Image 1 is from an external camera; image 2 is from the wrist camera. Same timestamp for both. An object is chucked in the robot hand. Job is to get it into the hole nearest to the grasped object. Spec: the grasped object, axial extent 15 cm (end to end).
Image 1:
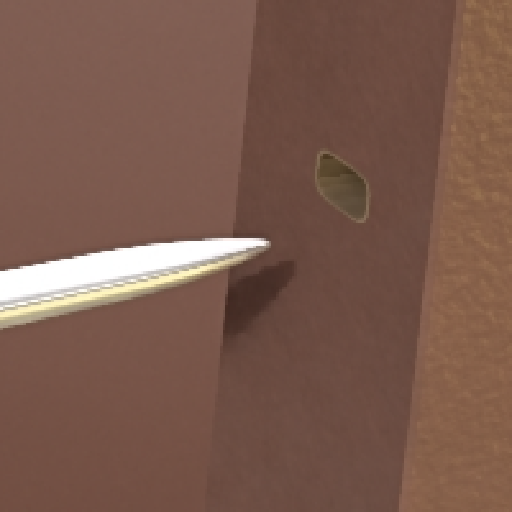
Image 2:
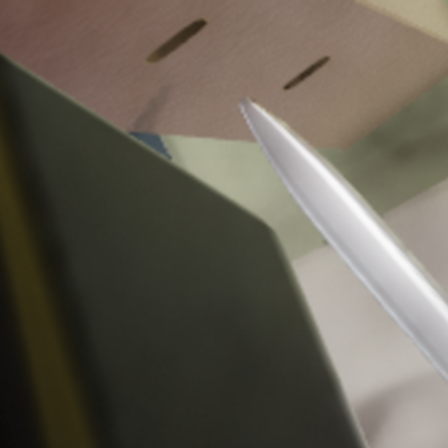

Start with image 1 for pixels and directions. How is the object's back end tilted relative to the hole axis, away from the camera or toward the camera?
toward

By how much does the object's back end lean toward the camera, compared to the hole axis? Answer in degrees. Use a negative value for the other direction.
7

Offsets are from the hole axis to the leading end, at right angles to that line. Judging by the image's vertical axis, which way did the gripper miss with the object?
Down

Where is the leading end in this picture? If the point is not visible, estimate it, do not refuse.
(267, 243)

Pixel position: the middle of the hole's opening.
(342, 186)

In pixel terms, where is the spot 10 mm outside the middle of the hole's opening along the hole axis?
(217, 202)

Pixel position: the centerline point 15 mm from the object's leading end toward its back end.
(92, 280)

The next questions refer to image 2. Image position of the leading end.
(242, 99)

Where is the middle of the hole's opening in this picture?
(176, 41)

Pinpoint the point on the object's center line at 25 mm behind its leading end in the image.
(423, 310)

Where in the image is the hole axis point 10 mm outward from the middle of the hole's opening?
(243, 140)

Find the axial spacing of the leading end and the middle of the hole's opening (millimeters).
6.4 mm

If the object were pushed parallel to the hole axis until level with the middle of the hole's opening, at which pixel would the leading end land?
(199, 36)

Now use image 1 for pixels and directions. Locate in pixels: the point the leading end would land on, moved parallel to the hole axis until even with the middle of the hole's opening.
(347, 232)

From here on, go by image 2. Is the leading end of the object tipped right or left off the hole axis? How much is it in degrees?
left, 7°

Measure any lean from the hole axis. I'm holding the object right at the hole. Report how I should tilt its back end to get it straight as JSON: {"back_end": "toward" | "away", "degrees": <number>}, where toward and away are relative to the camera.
{"back_end": "away", "degrees": 2}

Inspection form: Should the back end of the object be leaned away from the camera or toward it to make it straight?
The back end should be leaned 2° away from the camera.
